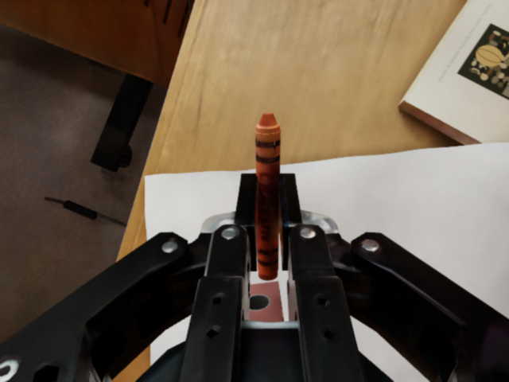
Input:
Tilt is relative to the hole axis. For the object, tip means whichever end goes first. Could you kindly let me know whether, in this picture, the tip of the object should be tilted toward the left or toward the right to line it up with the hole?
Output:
The tip should be tilted toward the right.
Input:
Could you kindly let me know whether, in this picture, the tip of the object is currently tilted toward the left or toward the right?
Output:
The tip is tilted toward the left.
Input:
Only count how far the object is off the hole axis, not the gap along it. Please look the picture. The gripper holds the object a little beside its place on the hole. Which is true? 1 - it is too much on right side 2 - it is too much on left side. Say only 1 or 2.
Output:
1
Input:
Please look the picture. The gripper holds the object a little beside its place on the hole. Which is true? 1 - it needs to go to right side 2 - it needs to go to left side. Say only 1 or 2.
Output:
2
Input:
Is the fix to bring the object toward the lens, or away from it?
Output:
Away from the lens, 3 mm.
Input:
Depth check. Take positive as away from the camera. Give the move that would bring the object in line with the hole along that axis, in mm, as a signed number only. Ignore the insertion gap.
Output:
+3
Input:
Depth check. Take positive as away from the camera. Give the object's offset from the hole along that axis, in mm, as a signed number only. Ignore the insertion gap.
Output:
-3
